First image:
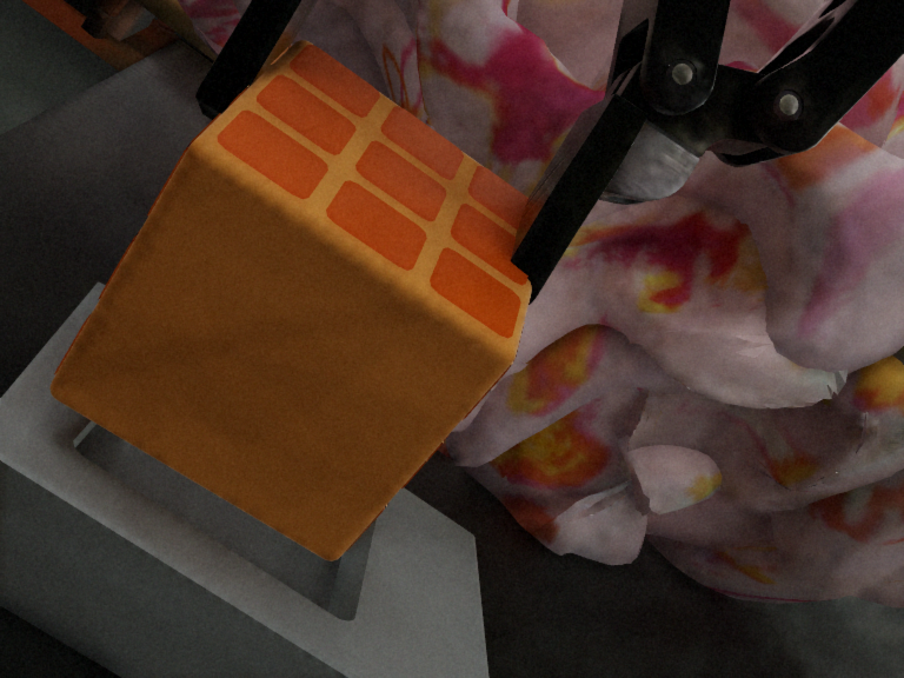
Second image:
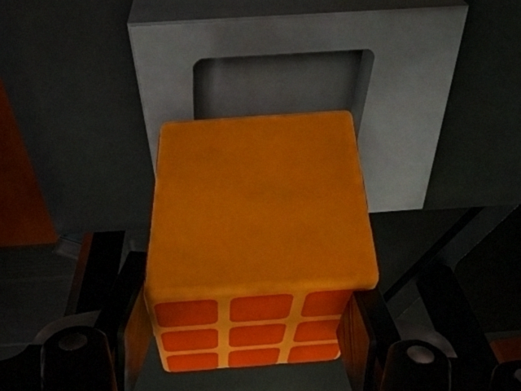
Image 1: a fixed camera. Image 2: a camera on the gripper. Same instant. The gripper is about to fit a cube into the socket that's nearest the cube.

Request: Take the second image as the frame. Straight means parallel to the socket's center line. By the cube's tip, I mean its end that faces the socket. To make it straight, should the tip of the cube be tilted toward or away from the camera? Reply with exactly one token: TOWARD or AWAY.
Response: AWAY

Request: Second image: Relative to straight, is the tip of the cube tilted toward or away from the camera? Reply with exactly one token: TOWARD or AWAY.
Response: TOWARD

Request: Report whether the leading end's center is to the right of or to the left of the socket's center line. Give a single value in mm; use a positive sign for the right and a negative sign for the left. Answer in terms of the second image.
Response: -10.9

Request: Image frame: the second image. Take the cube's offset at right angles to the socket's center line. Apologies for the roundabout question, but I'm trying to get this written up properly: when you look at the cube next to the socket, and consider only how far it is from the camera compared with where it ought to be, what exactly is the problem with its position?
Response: It's too far from the camera

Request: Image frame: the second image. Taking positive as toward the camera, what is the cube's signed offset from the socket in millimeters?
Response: -4.4 mm

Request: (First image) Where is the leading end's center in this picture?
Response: (242, 401)

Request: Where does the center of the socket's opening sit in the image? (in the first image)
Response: (247, 474)

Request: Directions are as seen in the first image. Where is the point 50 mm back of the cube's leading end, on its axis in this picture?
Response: (393, 209)

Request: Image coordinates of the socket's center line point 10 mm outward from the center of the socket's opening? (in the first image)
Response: (277, 436)

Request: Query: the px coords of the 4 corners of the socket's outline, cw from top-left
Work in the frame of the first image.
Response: (143, 335), (378, 493), (370, 638), (72, 449)

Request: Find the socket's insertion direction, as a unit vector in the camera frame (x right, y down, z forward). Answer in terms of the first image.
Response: [-0.61, 0.75, 0.25]

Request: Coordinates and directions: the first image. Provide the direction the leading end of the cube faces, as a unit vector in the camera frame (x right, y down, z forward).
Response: [-0.58, 0.65, 0.48]

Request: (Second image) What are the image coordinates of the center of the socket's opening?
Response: (277, 130)

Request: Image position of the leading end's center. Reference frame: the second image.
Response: (252, 170)

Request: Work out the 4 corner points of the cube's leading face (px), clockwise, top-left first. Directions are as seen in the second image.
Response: (148, 120), (348, 107), (332, 210), (176, 221)

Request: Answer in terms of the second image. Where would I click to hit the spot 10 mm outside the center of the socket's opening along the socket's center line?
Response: (281, 146)

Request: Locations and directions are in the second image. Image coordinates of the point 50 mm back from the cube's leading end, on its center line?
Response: (262, 311)

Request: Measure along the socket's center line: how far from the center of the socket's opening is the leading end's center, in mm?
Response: 14.6 mm

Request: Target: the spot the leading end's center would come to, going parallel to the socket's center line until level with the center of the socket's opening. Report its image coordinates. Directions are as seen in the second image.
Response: (248, 146)

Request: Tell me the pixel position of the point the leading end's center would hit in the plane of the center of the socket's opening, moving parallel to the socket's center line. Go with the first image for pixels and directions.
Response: (198, 458)
